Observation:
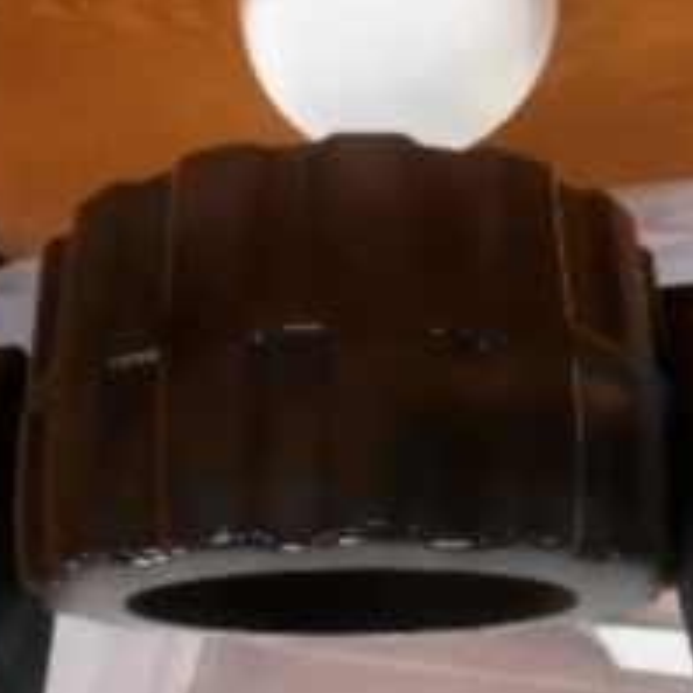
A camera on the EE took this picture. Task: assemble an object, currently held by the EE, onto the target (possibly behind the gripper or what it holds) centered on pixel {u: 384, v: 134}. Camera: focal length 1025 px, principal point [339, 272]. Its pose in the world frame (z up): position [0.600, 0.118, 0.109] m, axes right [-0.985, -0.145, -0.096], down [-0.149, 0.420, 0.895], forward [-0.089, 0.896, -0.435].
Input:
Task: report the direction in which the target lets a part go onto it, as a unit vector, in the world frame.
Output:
[0.00, 0.00, -1.00]

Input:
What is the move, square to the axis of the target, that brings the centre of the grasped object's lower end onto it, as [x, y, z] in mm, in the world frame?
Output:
[-2.1, -3.0, 0.0]

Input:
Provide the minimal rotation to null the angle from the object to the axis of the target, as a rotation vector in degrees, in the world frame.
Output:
[-1, 6, 0]

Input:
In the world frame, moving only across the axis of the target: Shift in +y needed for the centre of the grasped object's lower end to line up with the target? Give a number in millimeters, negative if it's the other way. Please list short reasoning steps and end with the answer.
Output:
Move right ≈ 2.5 mm, along [-0.99, -0.12, 0.00]
Move away from the camera ≈ -2.8 mm, along [-0.12, 0.99, 0.00]
y: 2.5 × -0.12 + -2.8 × 0.99 = -3.1 mm
=> -3.1

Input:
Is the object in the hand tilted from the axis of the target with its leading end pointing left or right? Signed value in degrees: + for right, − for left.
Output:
-6

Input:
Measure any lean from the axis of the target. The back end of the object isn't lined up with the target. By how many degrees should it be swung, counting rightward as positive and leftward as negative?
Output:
-6°

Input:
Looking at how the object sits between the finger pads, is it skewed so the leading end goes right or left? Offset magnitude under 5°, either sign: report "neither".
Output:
neither

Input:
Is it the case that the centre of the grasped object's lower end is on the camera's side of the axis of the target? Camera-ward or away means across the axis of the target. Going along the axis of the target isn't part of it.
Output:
no

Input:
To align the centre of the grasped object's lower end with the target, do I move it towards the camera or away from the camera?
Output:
towards

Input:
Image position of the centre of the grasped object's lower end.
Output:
[346, 290]

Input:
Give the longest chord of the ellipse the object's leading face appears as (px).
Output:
604 px

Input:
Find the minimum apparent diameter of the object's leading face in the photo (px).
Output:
264 px

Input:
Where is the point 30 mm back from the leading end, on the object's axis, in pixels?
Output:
[351, 589]

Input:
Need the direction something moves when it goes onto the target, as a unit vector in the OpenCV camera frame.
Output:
[0.10, -0.90, 0.44]

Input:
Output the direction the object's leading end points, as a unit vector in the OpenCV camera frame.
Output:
[-0.01, -0.90, 0.44]

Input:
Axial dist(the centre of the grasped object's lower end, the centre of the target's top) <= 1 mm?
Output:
no

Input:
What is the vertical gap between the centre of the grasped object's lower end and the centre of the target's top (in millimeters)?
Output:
17.8 mm

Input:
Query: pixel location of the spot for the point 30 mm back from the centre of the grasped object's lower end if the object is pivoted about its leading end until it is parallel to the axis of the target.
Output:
[315, 588]

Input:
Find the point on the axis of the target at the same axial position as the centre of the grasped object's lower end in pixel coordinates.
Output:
[371, 281]

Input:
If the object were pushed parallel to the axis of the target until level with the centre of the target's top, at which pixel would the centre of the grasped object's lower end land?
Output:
[361, 146]
